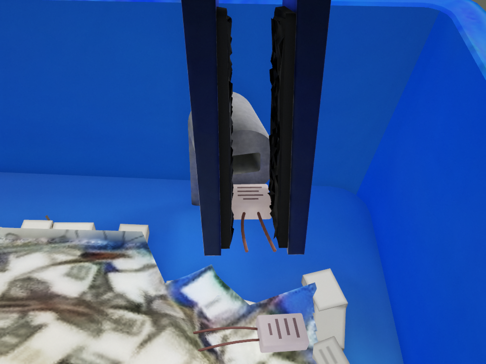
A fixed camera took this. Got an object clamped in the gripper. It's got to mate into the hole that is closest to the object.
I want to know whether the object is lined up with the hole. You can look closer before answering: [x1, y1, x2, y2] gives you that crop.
[180, 150, 370, 340]
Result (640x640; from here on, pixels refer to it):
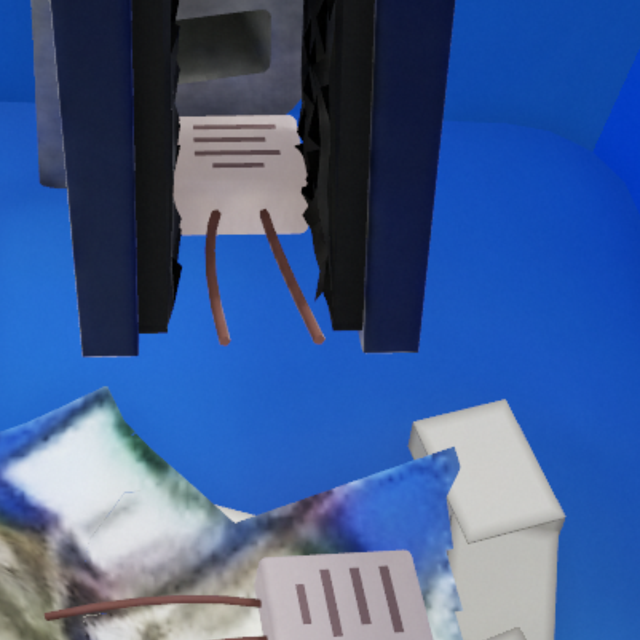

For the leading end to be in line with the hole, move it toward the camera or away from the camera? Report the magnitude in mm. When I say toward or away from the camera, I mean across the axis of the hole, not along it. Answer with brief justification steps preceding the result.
Leading end at (233, 138), hole at (202, 49)
Gap along the axis ≈ 11.9 mm
Pushed straight in, it lands at (201, 65)
Its miss has a component of 14.1 px away from the camera
Scale that way ≈ 9.09 px/mm
Offset = 14.1 / 9.09 = 1.6 mm
Answer: Toward, 1.6 mm

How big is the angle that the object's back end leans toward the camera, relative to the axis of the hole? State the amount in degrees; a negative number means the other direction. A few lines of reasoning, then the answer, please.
Leading end at (233, 138)
30 mm back along its center line: (249, 305)
If it were straight, that would be at (337, 381)
The difference has a component of 89.6 px toward the camera
At about 10.4 px/mm, that's 89.6 / 10.4 = 8.6 mm
Its back end leans asin(8.6 / 30) = 17° that way, so its leading end points away from the camera
Answer: 17

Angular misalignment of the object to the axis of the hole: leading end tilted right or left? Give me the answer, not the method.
Right

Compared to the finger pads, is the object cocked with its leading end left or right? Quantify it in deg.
0 degrees

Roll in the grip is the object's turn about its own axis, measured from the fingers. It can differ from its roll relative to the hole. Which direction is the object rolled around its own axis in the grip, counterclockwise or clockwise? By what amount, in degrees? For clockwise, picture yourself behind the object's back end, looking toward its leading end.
0 degrees

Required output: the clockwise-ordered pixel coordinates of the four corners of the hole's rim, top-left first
(131, 25), (271, 7), (270, 71), (134, 90)

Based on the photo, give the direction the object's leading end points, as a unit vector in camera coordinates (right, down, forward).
[-0.02, -0.35, 0.93]
